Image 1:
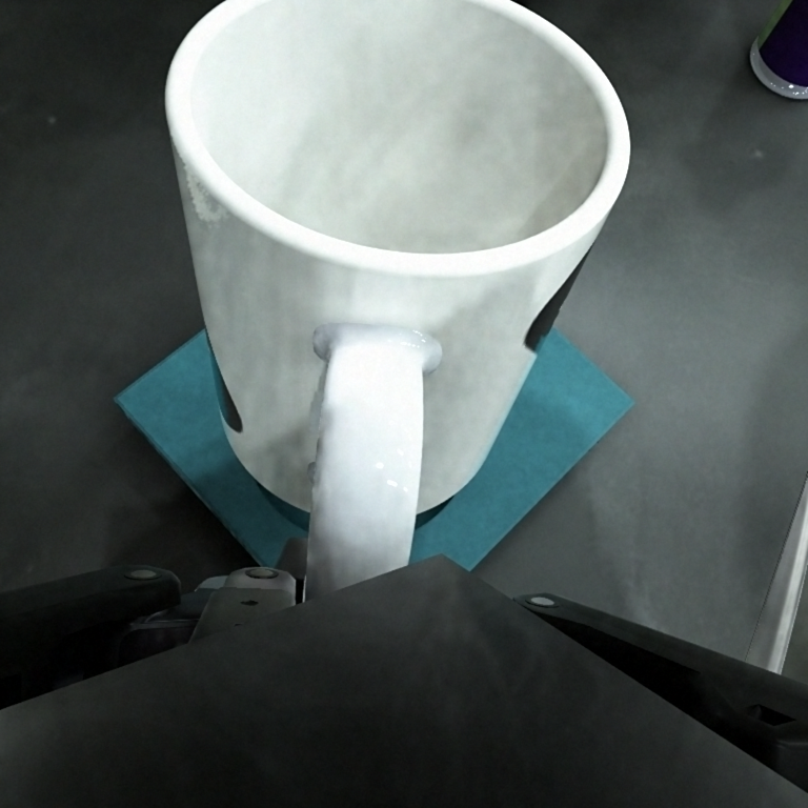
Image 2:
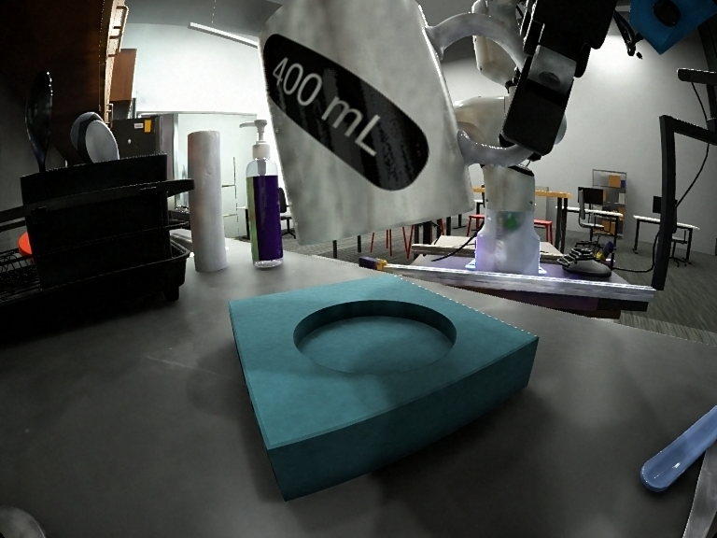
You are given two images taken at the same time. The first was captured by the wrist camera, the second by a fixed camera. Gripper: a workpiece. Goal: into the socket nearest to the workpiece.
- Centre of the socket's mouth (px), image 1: (359, 428)
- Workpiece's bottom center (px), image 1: (361, 394)
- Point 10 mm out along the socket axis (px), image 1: (360, 419)
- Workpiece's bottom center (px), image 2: (387, 225)
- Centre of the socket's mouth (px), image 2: (374, 328)
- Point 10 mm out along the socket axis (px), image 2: (374, 311)
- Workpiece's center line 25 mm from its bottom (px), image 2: (375, 174)
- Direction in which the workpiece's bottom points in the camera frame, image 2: [0.21, 0.97, 0.15]
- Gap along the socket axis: 54.2 mm
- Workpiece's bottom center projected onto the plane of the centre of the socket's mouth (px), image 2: (387, 330)
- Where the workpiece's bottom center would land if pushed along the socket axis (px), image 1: (356, 446)
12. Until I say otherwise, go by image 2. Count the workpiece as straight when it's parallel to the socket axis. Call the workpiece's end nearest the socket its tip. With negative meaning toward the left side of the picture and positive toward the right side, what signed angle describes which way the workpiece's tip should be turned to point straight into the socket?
-10.9°
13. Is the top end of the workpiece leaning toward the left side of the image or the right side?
Left side
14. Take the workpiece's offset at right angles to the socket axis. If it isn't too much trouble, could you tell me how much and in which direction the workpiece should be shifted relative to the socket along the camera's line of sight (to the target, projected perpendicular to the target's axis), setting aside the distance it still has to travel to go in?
2.7 mm away from the camera
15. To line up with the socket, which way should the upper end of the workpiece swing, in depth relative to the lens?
Toward the lens
